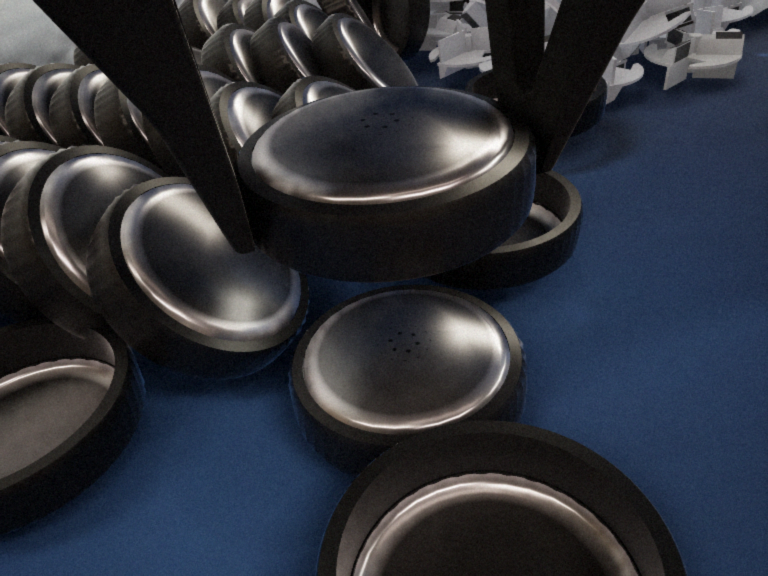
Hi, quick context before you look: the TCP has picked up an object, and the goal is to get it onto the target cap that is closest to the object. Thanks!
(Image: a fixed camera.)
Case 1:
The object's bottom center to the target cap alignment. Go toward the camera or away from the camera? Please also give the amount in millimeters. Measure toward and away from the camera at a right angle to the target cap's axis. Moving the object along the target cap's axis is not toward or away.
2 mm toward

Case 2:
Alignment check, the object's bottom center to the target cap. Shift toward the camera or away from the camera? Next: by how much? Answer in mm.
2 mm toward

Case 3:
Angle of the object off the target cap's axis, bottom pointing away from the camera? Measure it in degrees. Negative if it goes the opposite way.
1

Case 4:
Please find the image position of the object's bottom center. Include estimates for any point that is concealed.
[387, 197]

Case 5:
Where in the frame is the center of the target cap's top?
[403, 341]

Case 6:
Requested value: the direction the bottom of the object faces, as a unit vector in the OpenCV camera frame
[0.09, 0.78, 0.61]

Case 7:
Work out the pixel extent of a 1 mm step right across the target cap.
4.3

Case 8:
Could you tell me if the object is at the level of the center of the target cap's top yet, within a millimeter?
No

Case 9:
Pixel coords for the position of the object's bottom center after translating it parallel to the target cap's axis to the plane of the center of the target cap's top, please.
[402, 336]

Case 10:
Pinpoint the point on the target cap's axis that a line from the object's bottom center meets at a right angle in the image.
[389, 202]
